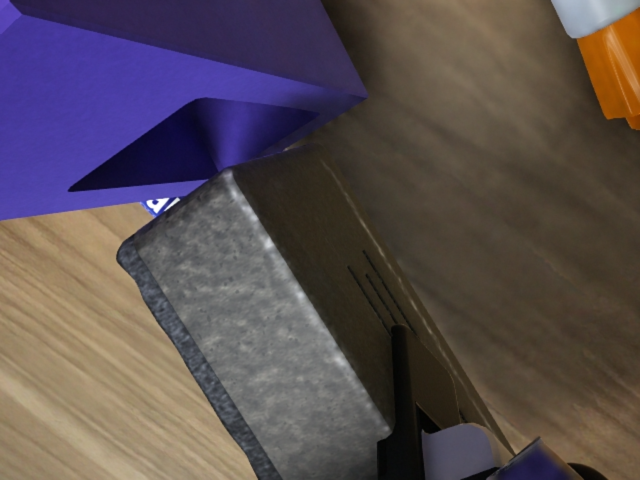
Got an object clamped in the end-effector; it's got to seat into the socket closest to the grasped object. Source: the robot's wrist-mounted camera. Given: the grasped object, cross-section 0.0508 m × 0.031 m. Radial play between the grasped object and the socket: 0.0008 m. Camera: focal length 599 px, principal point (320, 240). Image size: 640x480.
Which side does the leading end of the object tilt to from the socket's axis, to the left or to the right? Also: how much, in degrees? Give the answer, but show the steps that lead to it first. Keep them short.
Leading end at (228, 185)
50 mm back along its center line: (354, 385)
If it were straight, that would be at (335, 400)
The difference has a component of 23.7 px to the right
At about 4.78 px/mm, that's 23.7 / 4.78 = 5.0 mm
Its back end leans asin(5.0 / 50) = 6° that way, so its leading end points to the left
=> left, 6°
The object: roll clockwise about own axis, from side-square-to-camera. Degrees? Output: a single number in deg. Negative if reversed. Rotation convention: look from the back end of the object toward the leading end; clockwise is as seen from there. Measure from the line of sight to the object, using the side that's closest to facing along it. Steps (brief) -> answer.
Across its leading end, its midline runs from (179, 220) to (282, 148)
Square to the camera, that would run from (168, 222) to (288, 149)
So it's rolled about 28° anticlockwise
=> -28
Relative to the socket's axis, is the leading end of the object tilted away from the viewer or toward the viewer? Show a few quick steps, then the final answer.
Leading end at (228, 185)
50 mm back along its center line: (354, 385)
If it were straight, that would be at (335, 400)
The difference has a component of 3.4 px away from the viewer
At about 0.98 px/mm, that's 3.4 / 0.98 = 3.5 mm
Its back end leans asin(3.5 / 50) = 4° that way, so its leading end points toward the viewer
=> toward
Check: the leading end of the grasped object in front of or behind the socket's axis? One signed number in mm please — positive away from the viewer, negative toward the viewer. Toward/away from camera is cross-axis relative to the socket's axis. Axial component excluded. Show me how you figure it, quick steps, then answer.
Leading end at (228, 185), socket at (211, 147)
Gap along the axis ≈ 7.6 mm
Pushed straight in, it lands at (212, 153)
Its miss has a component of 6.1 px away from the viewer
Scale that way ≈ 1.23 px/mm
Offset = 6.1 / 1.23 = 5.0 mm
=> 5.0
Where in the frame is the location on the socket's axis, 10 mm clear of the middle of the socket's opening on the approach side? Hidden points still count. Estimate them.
(233, 191)
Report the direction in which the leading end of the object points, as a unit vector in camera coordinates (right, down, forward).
[-0.53, -0.85, -0.04]
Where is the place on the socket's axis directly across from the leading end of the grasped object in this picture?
(228, 180)
